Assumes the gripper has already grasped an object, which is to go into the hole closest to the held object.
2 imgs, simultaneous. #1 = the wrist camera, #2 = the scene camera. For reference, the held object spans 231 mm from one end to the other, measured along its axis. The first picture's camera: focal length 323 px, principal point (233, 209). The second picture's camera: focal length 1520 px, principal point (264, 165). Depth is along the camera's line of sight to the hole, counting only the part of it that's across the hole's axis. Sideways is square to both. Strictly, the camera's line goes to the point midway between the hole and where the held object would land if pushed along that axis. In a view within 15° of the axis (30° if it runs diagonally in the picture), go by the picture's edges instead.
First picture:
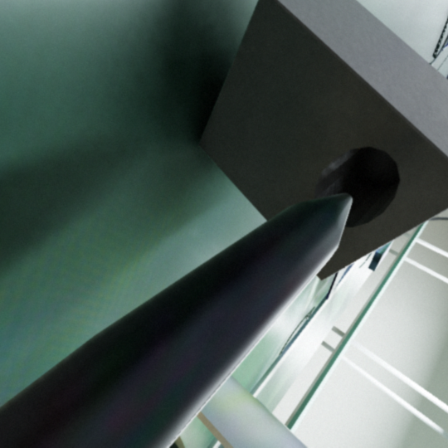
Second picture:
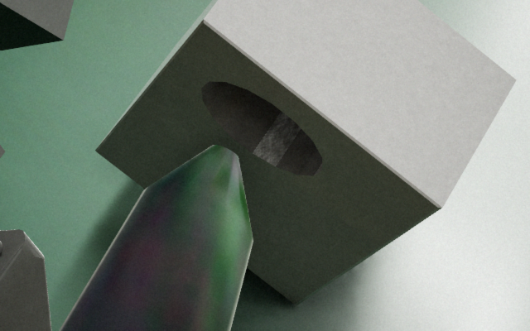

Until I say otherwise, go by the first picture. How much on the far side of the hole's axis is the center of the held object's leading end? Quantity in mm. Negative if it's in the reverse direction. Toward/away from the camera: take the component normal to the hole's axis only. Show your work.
The first picture: leading end at (344, 200), hole at (351, 190)
The second picture: leading end at (225, 152), hole at (261, 129)
Let g be the gap along the axis, d the offset away from the first picture's camera, and s the offset downward in the first picture
s ≈ 0.7 mm
In the first picture it looks 4.0 mm out along the axis: 0.59 g + 0.81 d = 4.0
In the second picture it looks 10.5 mm out along the axis: 0.84 g + 0.03 d - 0.54 s = 10.5
Solving: g = 13.1 mm, d = -4.6 mm
Final answer: -4.6
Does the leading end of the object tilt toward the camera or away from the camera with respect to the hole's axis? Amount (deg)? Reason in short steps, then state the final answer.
Leading end at (344, 200)
50 mm back along its center line: (233, 299)
If it were straight, that would be at (246, 293)
The difference has a component of 17.8 px away from the camera
At about 1.89 px/mm, that's 17.8 / 1.89 = 9.4 mm
Its back end leans asin(9.4 / 50) = 11° that way, so its leading end points toward the camera
Final answer: toward, 11 deg
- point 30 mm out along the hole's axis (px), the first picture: (308, 231)
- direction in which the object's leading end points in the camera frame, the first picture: [0.73, -0.53, 0.43]
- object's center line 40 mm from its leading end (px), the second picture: (170, 281)
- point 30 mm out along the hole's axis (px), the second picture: (206, 209)
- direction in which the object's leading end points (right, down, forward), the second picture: [0.33, -0.81, 0.48]
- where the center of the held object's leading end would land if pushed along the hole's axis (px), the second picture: (249, 118)
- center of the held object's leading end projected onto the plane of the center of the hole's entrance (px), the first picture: (361, 184)
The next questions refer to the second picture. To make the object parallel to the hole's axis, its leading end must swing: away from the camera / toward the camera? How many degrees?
away, 2 deg
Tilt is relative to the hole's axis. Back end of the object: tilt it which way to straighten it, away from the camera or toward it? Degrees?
Toward the camera, 2°
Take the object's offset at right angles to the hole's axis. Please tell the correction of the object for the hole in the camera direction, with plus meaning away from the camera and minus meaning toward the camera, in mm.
+0.9 mm
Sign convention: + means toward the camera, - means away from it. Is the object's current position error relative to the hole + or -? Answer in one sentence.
The error is +.
